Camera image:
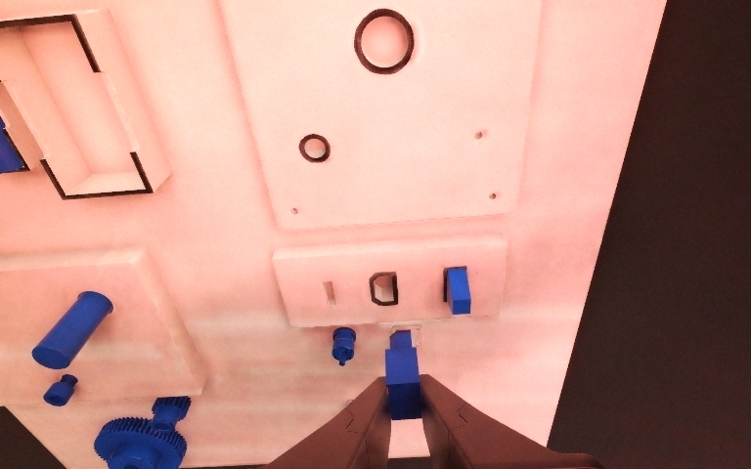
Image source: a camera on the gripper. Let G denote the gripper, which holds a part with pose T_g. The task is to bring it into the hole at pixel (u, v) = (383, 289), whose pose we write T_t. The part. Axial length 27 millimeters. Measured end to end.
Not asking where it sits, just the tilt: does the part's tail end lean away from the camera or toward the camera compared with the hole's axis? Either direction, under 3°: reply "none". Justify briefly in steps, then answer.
Leading end at (401, 345)
20 mm back along its center line: (404, 385)
If it were straight, that would be at (404, 386)
The difference has a component of 0.8 px toward the camera
At about 1.65 px/mm, that's 0.8 / 1.65 = 0.5 mm
Its tail end leans asin(0.5 / 20) = 1° that way, so its leading end points away from the camera
Final answer: none

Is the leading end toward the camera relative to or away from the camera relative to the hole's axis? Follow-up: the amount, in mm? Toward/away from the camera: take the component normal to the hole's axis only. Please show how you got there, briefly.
Leading end at (401, 345), hole at (383, 289)
Gap along the axis ≈ 45.6 mm
Pushed straight in, it lands at (396, 275)
Its miss has a component of 13.3 px toward the camera
Scale that way ≈ 1.48 px/mm
Offset = 13.3 / 1.48 = 9.0 mm
Final answer: 9.0 mm toward

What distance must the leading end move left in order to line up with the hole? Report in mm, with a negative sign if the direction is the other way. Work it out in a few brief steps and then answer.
Leading end at (401, 345), hole at (383, 289)
Gap along the axis ≈ 45.6 mm
Pushed straight in, it lands at (396, 275)
Its miss has a component of 13.6 px right
Scale that way ≈ 1.93 px/mm
Offset = 13.6 / 1.93 = 7.0 mm
Final answer: 7.0
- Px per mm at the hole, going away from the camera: 1.4
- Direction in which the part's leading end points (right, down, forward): [0.00, -0.54, 0.84]
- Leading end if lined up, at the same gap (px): (385, 360)
